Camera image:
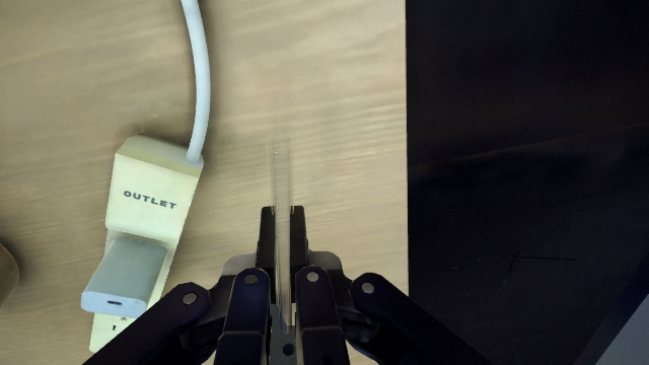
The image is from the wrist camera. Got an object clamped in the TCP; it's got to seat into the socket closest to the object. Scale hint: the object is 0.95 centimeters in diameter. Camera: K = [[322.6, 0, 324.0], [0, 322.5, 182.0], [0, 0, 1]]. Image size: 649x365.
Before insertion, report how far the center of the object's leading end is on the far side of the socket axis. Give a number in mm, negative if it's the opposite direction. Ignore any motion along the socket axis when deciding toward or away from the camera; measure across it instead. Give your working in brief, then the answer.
Leading end at (286, 328), socket at (288, 349)
Gap along the axis ≈ 28.4 mm
Pushed straight in, it lands at (286, 345)
Its miss has a component of 4.2 px away from the camera
Scale that way ≈ 1.12 px/mm
Offset = 4.2 / 1.12 = 3.8 mm
Final answer: 3.8
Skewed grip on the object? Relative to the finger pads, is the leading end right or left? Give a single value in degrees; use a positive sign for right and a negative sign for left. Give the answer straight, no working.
0
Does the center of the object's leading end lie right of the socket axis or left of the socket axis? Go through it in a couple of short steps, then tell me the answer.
Leading end at (286, 328), socket at (288, 349)
Gap along the axis ≈ 28.4 mm
Pushed straight in, it lands at (286, 345)
Its miss has a component of 1.9 px left
Scale that way ≈ 1.14 px/mm
Offset = 1.9 / 1.14 = 1.7 mm
Final answer: Left
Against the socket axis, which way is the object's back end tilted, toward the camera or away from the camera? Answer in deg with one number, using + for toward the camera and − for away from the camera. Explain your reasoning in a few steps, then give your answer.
Leading end at (286, 328)
50 mm back along its center line: (285, 307)
If it were straight, that would be at (285, 291)
The difference has a component of 14.5 px toward the camera
At about 1.19 px/mm, that's 14.5 / 1.19 = 12.2 mm
Its back end leans asin(12.2 / 50) = 14° that way, so its leading end points away from the camera
Final answer: 14
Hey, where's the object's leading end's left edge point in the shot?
(280, 328)
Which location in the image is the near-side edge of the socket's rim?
(288, 355)
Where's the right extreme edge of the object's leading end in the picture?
(291, 327)
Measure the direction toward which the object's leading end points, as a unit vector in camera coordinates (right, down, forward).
[-0.08, 0.64, 0.76]
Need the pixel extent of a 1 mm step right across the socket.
1.1
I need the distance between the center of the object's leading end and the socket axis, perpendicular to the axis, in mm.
4.1
